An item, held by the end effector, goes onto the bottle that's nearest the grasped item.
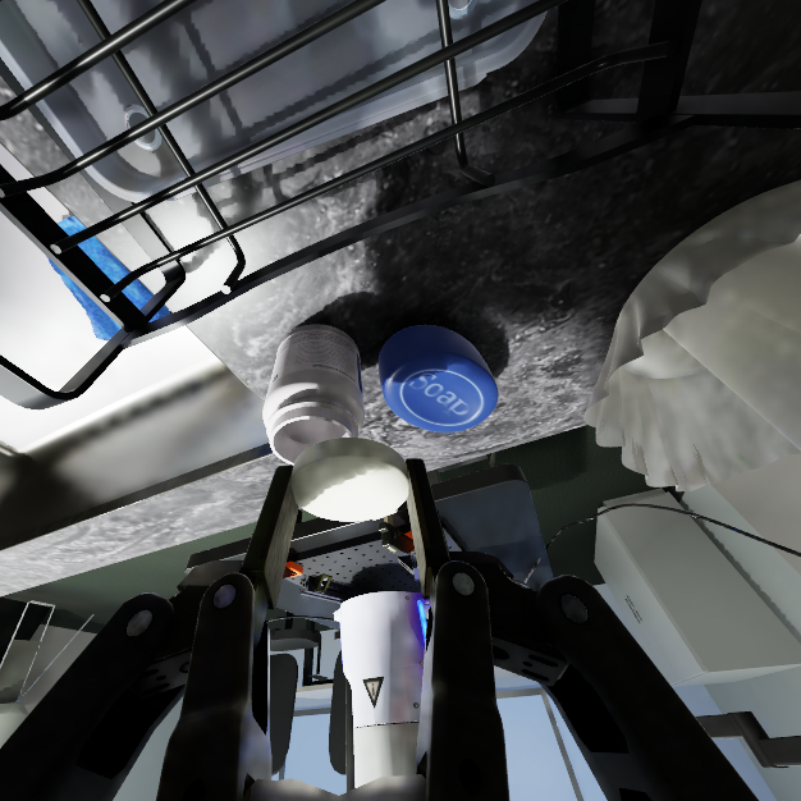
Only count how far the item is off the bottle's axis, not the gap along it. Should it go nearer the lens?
No
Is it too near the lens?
Yes
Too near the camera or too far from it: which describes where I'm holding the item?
Too near the camera.
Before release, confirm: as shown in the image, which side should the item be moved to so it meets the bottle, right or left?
Left
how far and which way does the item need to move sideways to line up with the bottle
15.6 mm left
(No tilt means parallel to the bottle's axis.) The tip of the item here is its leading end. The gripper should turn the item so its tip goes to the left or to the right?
So the tip goes to the left.
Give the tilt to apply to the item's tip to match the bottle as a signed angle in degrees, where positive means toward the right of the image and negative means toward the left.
-2°
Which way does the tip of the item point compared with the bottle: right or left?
Right
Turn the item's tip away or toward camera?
toward
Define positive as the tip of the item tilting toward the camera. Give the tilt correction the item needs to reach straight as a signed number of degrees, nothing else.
2
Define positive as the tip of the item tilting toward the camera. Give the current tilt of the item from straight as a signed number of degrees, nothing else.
-2
